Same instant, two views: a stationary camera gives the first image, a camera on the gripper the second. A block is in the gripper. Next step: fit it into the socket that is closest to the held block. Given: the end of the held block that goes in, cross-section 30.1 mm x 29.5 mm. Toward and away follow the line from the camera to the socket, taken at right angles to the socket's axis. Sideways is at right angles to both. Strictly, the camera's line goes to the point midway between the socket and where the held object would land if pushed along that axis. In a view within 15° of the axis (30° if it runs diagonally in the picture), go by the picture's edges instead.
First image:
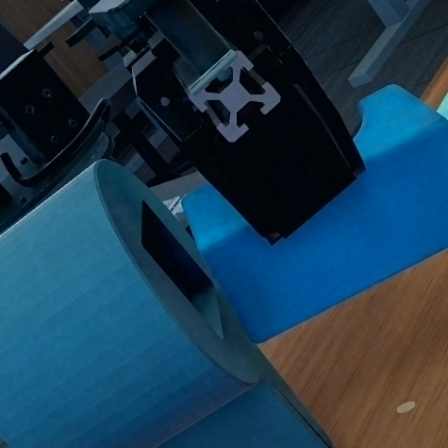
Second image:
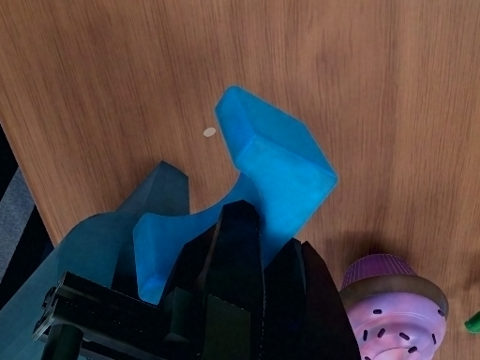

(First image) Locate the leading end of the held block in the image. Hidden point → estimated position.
[214, 270]
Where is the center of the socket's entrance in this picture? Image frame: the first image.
[181, 266]
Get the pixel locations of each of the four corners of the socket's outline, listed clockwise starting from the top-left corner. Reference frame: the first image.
[142, 198], [214, 284], [224, 342], [141, 245]
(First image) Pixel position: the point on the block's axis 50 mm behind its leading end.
[408, 172]
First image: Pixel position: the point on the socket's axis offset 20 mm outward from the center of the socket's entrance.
[248, 219]
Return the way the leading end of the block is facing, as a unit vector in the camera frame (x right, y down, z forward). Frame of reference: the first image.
[-0.87, 0.46, 0.17]
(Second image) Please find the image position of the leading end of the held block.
[174, 278]
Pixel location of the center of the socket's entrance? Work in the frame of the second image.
[156, 299]
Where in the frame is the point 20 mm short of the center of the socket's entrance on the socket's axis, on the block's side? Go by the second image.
[195, 263]
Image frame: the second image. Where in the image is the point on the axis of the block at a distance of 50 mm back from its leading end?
[270, 155]
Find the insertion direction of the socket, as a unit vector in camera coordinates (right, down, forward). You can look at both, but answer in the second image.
[-0.64, 0.60, 0.48]
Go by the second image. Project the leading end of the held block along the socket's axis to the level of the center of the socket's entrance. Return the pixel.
[163, 289]
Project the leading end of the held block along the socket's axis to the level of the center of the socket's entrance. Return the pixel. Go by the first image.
[193, 284]
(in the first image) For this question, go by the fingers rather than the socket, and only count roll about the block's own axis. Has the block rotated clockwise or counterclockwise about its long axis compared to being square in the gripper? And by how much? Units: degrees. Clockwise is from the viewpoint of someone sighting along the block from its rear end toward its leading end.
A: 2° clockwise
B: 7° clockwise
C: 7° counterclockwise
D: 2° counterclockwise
C
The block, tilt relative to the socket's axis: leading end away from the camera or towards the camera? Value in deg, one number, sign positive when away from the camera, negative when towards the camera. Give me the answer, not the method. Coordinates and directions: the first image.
-8
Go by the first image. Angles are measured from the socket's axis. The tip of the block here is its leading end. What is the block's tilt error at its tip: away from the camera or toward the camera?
The tip is off by 8° toward the camera.
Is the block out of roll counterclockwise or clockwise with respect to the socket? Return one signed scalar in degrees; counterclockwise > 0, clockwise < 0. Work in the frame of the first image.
8
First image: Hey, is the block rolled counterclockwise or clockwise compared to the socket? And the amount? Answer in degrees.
Counterclockwise, 8°
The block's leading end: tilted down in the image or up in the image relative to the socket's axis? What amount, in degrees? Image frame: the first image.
Up, 8°
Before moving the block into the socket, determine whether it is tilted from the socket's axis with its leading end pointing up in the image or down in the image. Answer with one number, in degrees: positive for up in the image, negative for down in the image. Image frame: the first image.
8
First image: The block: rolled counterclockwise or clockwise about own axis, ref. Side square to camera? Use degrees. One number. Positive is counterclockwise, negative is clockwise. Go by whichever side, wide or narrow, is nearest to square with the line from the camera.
31
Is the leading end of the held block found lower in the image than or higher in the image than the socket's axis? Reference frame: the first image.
Lower
